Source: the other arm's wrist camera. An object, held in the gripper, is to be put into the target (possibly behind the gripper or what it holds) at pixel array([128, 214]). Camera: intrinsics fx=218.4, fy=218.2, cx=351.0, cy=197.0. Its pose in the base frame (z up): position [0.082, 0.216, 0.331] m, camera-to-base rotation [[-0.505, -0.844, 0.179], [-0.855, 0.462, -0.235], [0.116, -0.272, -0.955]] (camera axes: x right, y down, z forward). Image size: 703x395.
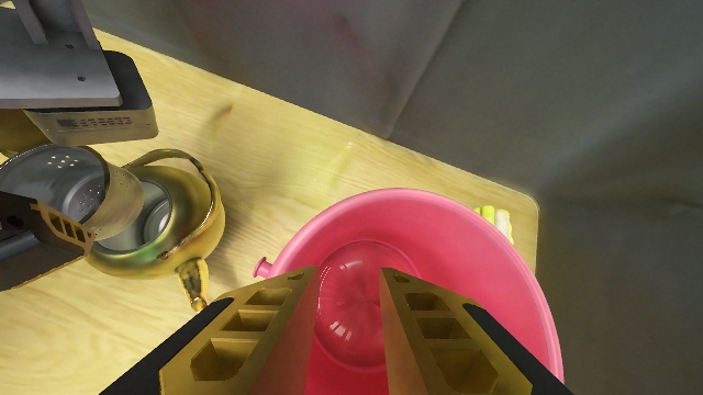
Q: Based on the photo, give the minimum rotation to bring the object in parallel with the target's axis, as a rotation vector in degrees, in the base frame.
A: [0, 0, 0]
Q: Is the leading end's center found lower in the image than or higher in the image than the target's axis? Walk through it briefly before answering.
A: Leading end at [106, 203], target at [128, 214]
Gap along the axis ≈ 31.1 mm
Pushed straight in, it lands at [135, 211]
Its miss has a component of 4.5 px up in the image
Scale that way ≈ 1.07 px/mm
Offset = 4.5 / 1.07 = 4.2 mm
=> Higher
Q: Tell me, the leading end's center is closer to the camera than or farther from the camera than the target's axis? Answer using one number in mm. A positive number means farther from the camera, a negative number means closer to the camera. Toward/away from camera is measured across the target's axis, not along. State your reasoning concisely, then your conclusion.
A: Leading end at [106, 203], target at [128, 214]
Gap along the axis ≈ 31.1 mm
Pushed straight in, it lands at [135, 211]
Its miss has a component of 4.6 px closer to the camera
Scale that way ≈ 1.03 px/mm
Offset = 4.6 / 1.03 = 4.5 mm
=> -4.5
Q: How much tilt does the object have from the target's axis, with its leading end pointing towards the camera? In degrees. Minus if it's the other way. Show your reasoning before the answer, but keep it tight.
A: Leading end at [106, 203]
30 mm back along its center line: [67, 194]
If it were straight, that would be at [67, 194]
The difference has a component of 0.1 px closer to the camera
At about 1.42 px/mm, that's 0.1 / 1.42 = 0.1 mm
Its rear end leans asin(0.1 / 30) = 0° that way
=> 0
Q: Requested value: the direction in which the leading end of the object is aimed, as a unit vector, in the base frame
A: [0.00, 0.00, -1.00]
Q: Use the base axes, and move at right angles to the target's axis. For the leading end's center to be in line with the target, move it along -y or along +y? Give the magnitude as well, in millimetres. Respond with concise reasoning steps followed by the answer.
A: Move down in the image ≈ 4.2 mm, along [-0.72, 0.69, 0.00]
Move farther from the camera ≈ 4.4 mm, along [0.69, 0.72, 0.00]
y: 4.2 × 0.69 + 4.4 × 0.72 = 6.1 mm
=> +y, 6.1 mm
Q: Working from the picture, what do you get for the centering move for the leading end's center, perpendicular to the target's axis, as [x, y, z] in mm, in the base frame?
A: [0.1, 6.1, 0.0]
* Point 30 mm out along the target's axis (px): [99, 207]
